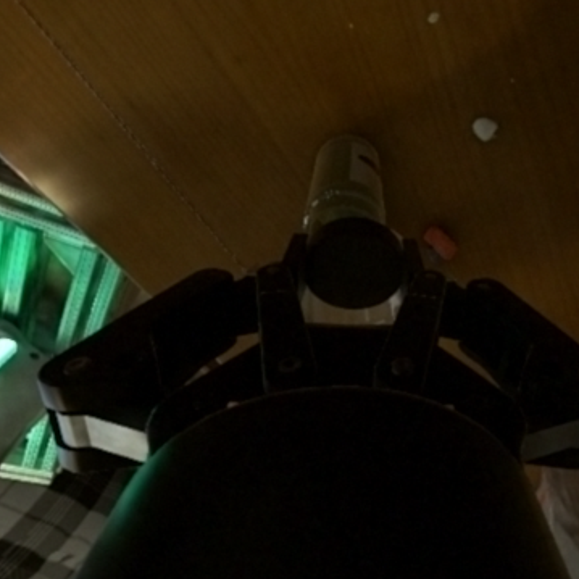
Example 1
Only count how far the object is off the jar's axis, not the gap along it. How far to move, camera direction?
2 mm away from the camera.
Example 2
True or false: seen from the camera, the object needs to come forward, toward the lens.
False
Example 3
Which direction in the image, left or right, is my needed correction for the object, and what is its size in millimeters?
Left, 5 mm
